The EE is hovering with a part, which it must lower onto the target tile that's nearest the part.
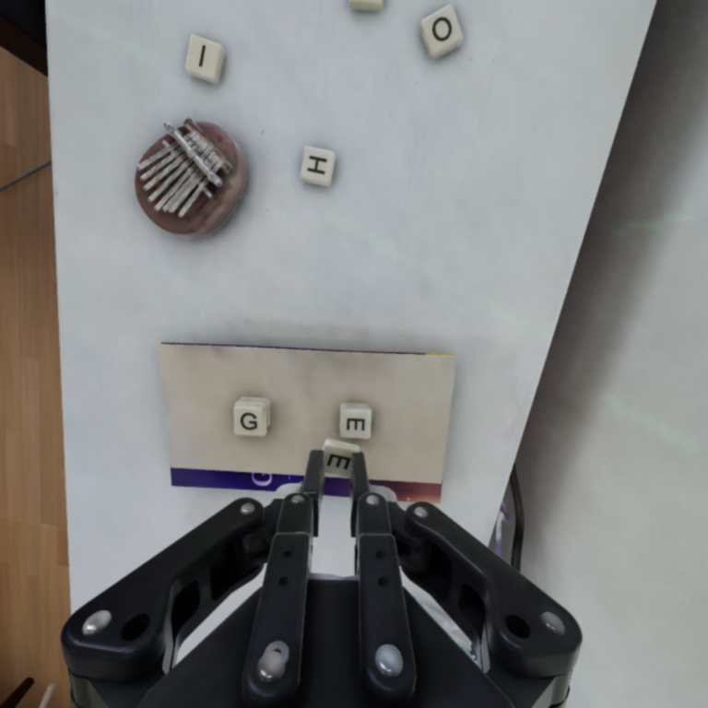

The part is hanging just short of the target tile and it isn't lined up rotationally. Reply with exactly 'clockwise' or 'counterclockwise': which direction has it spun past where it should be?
clockwise
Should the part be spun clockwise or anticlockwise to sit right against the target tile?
anticlockwise
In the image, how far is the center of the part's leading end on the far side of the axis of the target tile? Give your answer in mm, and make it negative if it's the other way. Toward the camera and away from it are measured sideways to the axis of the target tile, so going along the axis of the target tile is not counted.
7
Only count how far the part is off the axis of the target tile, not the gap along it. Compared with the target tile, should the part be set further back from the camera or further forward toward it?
Further forward
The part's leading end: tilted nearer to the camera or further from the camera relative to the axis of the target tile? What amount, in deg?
9 degrees nearer
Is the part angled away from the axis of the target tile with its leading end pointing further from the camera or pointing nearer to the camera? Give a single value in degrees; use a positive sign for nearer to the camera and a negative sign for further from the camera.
9
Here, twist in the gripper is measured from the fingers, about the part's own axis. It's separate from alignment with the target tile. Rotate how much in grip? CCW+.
+13°
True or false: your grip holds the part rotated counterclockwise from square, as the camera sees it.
False
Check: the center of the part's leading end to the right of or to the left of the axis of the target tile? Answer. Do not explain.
Left
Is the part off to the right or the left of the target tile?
It's off to the left.
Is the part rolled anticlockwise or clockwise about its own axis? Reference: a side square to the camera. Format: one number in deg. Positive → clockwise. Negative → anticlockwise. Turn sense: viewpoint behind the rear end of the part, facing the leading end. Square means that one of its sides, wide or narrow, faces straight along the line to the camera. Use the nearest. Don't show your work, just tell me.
14
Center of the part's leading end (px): (338, 455)
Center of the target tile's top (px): (355, 424)
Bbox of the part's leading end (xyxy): [317, 437, 360, 472]
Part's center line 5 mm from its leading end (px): (338, 461)
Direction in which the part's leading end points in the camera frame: [-0.02, -0.38, 0.93]
